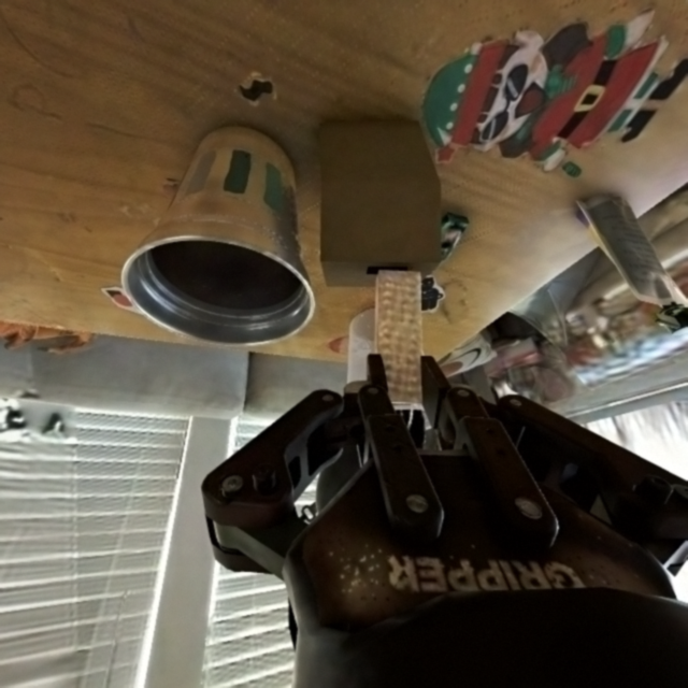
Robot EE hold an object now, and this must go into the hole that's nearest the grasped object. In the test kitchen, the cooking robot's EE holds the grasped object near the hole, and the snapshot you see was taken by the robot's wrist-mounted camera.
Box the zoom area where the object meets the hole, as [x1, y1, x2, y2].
[280, 210, 510, 440]
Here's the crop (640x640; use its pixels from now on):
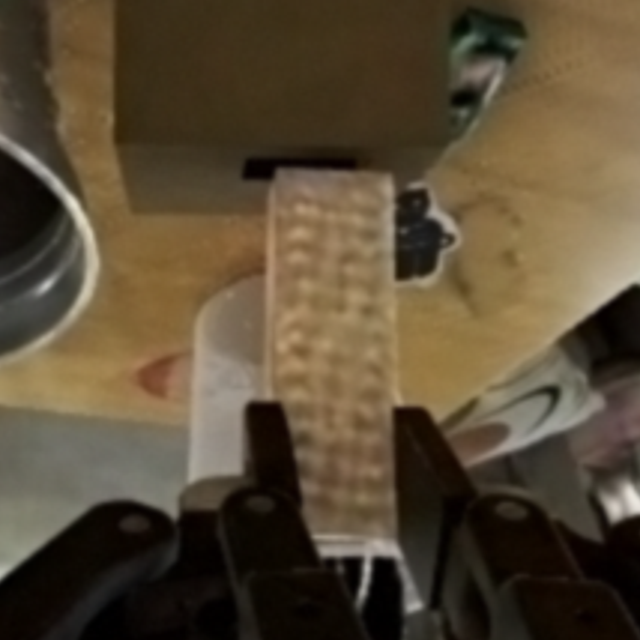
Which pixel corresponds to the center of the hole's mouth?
(304, 170)
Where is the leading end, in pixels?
(327, 184)
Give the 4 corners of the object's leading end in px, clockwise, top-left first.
(276, 166), (393, 171), (375, 201), (266, 196)
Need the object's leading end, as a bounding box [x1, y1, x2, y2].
[266, 166, 393, 201]
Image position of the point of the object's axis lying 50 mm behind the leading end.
(328, 413)
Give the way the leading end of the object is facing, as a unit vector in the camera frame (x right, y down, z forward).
[0.04, -0.97, 0.22]
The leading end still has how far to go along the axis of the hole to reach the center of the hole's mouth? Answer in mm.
4.2 mm
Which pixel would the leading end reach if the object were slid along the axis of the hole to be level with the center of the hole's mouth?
(327, 165)
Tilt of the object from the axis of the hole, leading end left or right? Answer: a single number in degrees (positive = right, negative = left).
0
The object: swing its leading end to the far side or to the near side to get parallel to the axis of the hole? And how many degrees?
near side, 10°
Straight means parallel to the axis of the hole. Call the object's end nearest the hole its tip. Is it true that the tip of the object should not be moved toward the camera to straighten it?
No
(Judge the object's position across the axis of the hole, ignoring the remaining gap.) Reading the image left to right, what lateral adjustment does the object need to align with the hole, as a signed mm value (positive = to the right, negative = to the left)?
-5.1 mm
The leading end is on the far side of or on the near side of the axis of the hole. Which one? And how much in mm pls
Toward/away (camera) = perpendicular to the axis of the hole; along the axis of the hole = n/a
Unclear from this view: probably between 10.0 mm to the near side and 0.0 mm. I'd look again from closer, or from another side.
